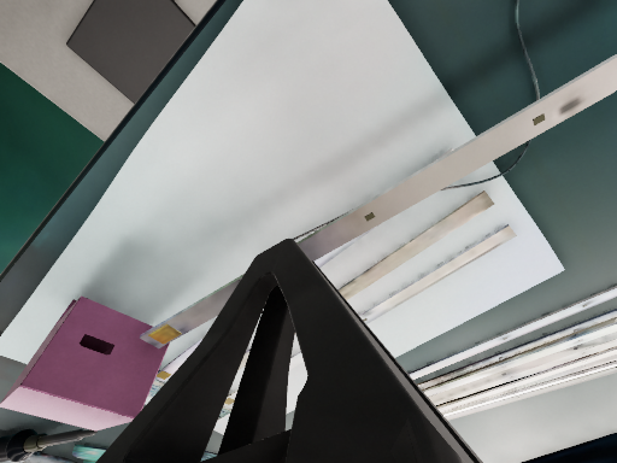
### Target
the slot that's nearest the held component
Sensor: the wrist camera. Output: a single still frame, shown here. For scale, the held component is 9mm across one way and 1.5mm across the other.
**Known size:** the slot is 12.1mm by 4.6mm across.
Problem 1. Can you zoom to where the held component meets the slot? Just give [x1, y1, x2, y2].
[60, 280, 230, 450]
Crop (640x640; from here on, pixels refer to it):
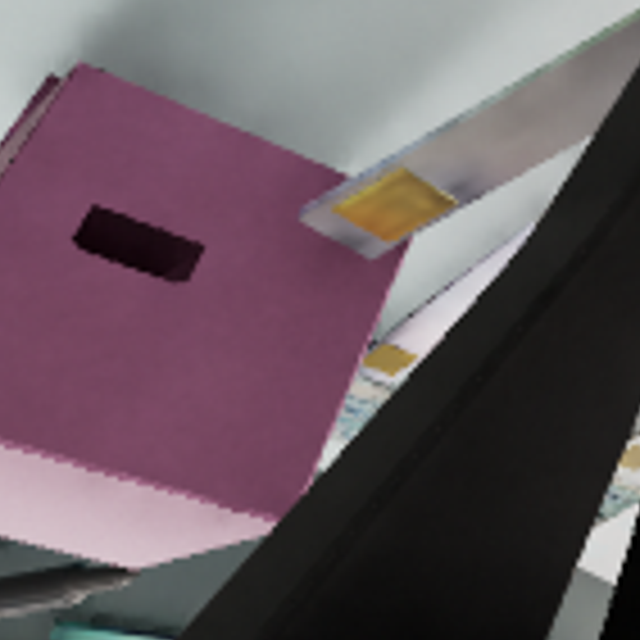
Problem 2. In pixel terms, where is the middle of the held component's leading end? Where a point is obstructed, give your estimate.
[336, 234]
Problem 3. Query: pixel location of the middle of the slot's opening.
[139, 245]
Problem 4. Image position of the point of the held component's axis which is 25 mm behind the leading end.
[525, 125]
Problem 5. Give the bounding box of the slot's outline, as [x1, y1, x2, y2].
[67, 203, 206, 287]
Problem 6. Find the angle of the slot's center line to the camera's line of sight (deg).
18°
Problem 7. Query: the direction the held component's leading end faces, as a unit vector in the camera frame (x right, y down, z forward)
[-0.83, 0.49, 0.25]
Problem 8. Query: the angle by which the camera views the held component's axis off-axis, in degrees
45°
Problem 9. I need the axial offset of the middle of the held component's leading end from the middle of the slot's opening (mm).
24 mm
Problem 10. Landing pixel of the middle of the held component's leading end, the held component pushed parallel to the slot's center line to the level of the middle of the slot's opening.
[247, 287]
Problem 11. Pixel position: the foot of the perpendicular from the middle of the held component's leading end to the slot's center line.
[220, 185]
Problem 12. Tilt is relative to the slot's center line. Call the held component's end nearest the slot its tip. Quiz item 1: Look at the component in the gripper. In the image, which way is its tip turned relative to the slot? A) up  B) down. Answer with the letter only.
B
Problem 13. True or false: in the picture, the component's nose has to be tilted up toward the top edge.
True
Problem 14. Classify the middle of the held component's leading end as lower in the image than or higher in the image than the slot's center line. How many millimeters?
lower, 2 mm
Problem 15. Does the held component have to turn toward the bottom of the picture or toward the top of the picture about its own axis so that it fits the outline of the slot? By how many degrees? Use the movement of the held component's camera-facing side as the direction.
0°
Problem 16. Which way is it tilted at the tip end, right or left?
left
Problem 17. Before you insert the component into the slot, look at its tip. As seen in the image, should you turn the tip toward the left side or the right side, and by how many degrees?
The right side, 15 degrees
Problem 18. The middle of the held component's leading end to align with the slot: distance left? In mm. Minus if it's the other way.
12
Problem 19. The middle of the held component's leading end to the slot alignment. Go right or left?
left
